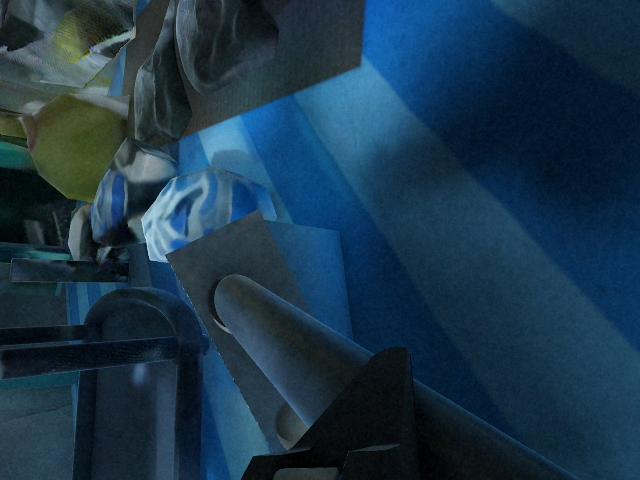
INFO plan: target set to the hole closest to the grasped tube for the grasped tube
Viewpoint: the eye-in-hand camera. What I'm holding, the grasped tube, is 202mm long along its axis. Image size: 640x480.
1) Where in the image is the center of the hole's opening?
(234, 305)
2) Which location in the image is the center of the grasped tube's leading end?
(241, 305)
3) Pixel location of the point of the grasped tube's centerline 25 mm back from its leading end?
(255, 317)
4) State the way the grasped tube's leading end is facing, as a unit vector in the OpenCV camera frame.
[-0.42, -0.07, 0.90]
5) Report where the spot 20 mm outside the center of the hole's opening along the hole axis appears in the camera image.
(238, 309)
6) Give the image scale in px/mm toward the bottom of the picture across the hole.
1.9
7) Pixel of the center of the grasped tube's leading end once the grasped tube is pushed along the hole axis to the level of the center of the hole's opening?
(237, 302)
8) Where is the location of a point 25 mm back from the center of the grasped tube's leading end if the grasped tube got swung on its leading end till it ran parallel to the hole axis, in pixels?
(248, 311)
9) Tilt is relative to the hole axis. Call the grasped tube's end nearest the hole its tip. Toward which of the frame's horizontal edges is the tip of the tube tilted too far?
Toward the top edge
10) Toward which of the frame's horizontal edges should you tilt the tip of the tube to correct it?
Toward the bottom edge
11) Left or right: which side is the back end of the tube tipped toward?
Right
